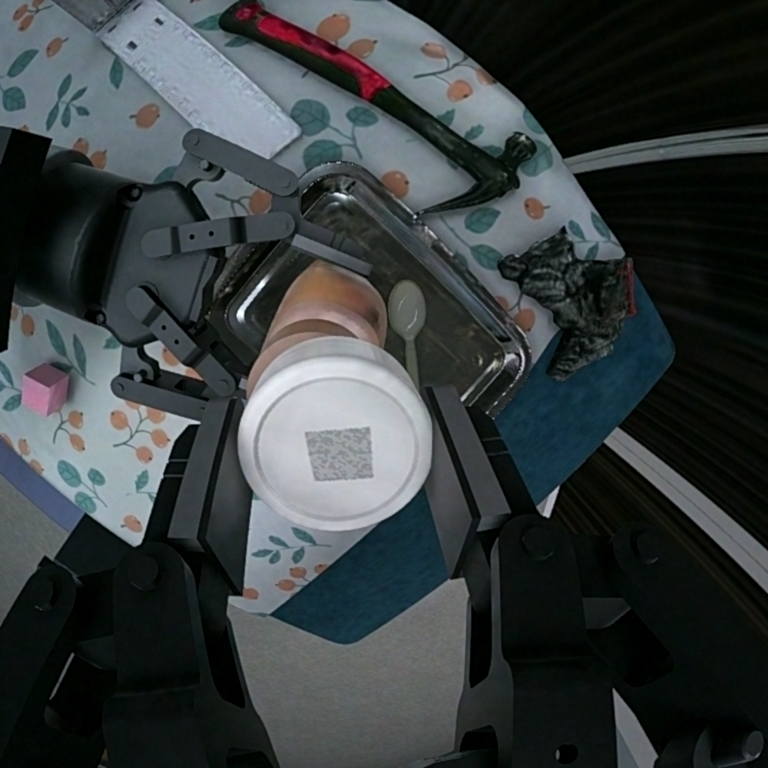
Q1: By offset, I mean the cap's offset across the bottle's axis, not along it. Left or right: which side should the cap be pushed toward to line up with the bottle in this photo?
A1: left
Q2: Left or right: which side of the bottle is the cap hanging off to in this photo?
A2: right
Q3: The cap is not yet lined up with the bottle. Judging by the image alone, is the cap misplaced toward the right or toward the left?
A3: Toward the right
